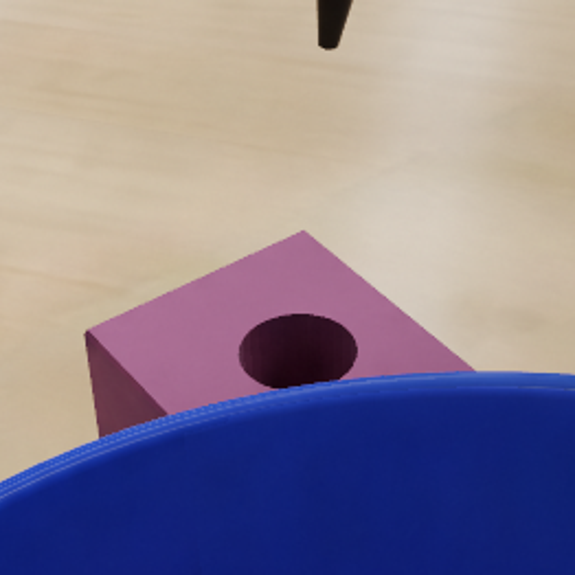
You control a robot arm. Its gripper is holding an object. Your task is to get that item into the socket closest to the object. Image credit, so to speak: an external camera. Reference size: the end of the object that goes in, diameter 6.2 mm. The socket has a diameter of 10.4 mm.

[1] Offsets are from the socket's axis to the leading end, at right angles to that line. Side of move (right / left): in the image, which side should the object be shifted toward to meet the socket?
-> Left

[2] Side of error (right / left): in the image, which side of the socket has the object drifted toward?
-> Right

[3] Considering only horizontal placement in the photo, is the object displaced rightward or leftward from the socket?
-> It's displaced rightward.

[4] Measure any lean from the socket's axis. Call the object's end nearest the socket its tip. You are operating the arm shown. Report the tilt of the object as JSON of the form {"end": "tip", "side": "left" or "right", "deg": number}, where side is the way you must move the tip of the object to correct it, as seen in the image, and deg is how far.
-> {"end": "tip", "side": "right", "deg": 7}

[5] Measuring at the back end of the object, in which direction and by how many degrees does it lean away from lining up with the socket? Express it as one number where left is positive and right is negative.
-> -7°

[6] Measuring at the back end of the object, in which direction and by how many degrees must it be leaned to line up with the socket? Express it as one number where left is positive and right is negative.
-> +7°
